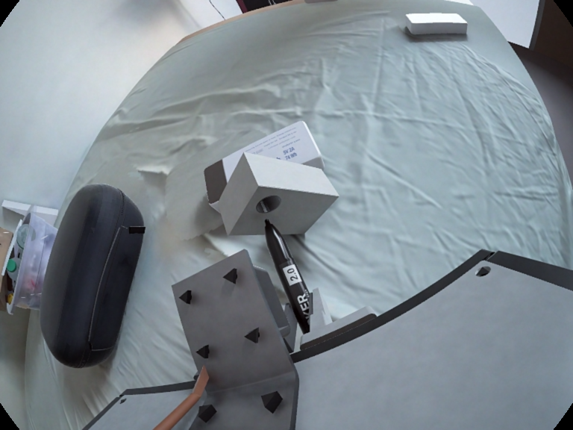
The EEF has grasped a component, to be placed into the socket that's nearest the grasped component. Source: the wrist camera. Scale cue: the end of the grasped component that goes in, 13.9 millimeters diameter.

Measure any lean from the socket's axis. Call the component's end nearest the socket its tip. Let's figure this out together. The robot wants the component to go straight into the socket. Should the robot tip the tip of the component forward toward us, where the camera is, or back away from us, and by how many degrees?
Back away from us, 3 degrees.

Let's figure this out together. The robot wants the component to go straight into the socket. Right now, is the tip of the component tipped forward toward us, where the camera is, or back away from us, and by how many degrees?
Forward toward us, 3 degrees.

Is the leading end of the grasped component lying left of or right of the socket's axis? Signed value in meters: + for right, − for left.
-0.006

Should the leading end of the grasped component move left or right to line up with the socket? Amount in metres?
Right, 0.006 m

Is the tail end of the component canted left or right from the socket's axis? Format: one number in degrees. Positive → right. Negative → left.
-1

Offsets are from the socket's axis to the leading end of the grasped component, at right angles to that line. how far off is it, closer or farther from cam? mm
farther, 12 mm

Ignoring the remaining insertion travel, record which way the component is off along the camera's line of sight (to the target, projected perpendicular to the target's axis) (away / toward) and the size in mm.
Away, 12 mm

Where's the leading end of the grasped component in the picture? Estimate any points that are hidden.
(265, 218)

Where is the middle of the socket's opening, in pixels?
(268, 204)

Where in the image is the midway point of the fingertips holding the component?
(303, 304)

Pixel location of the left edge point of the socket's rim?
(257, 209)

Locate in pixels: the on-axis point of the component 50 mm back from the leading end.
(291, 278)

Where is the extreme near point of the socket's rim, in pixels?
(266, 198)

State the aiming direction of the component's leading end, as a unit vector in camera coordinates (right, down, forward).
[-0.38, -0.81, 0.45]

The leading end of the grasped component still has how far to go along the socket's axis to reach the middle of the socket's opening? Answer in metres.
0.003 m

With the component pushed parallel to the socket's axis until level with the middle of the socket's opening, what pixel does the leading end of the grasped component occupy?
(264, 215)
